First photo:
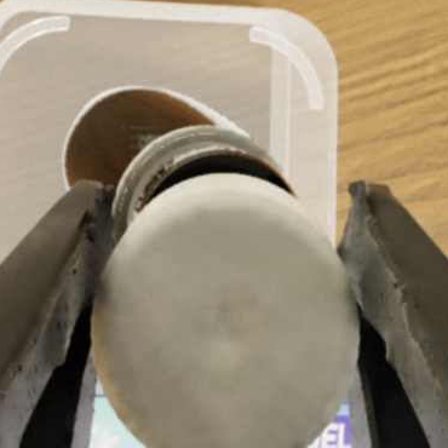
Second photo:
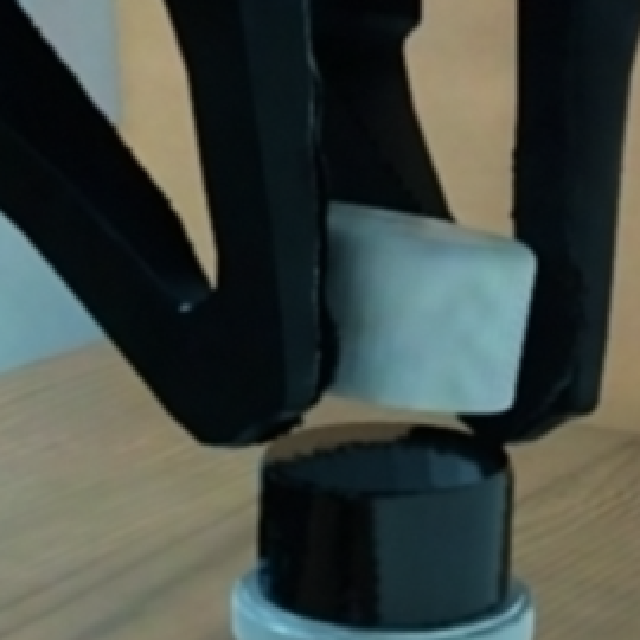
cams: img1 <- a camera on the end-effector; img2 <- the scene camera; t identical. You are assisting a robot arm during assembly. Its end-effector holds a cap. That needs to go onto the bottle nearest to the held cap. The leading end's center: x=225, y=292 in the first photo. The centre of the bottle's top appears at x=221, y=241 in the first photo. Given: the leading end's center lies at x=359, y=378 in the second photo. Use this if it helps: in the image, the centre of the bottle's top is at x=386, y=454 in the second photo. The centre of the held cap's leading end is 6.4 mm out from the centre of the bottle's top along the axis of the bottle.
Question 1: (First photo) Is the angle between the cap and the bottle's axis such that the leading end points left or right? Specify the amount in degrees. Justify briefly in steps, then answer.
Leading end at x=225, y=292
10 mm back along its center line: x=224, y=316
If it were straight, that would be at x=240, y=317
The difference has a component of 15.8 px left
At about 8.45 px/mm, that's 15.8 / 8.45 = 1.9 mm
Its rear end leans asin(1.9 / 10) = 11° that way, so its leading end points right
So: Right, 11°

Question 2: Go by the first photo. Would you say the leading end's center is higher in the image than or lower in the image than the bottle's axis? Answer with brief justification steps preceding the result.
Leading end at x=225, y=292, bottle at x=221, y=241
Gap along the axis ≈ 6.4 mm
Pushed straight on, it lands at x=217, y=279
Its miss has a component of 37.9 px down in the image
Scale that way ≈ 7.47 px/mm
Offset = 37.9 / 7.47 = 5.1 mm
So: Lower
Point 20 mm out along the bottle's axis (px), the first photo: x=252, y=280
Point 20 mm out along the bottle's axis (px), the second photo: x=392, y=251
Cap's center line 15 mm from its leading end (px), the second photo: x=385, y=226
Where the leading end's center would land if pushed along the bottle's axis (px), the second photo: x=357, y=441
